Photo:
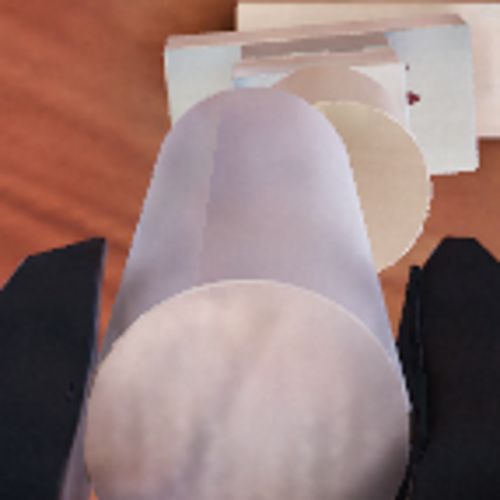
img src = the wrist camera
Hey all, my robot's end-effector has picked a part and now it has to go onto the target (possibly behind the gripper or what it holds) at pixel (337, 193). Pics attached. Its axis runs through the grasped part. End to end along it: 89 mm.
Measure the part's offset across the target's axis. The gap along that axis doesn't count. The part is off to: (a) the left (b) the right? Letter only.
a
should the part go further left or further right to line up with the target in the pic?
further right
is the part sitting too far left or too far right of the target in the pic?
too far left
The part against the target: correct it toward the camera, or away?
away
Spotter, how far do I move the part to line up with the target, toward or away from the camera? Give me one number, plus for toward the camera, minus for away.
-5 mm
